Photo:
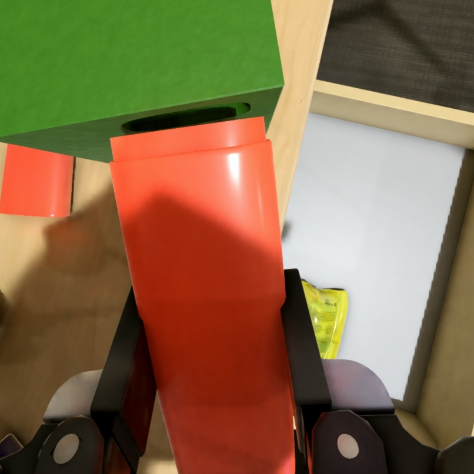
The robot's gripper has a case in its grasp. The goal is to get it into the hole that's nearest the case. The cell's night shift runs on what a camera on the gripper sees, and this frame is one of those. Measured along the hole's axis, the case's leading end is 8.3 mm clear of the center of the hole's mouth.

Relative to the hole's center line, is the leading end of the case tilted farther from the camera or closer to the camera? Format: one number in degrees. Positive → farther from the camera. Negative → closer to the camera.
-12
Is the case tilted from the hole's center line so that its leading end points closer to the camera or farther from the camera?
Closer
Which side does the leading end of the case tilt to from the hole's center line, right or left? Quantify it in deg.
0°
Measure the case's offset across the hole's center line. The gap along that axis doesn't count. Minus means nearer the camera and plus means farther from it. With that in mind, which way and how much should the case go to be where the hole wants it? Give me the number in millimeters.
+23.3 mm
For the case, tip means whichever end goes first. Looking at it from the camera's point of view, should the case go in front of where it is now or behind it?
behind
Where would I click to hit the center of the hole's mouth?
(186, 118)
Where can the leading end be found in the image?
(186, 127)
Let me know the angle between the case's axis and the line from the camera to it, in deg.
90
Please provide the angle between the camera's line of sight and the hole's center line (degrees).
76
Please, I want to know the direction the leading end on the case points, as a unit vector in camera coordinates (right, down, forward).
[-0.14, -0.98, -0.14]
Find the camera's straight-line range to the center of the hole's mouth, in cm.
11.0 cm
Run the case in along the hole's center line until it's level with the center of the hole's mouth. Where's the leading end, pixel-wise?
(182, 96)
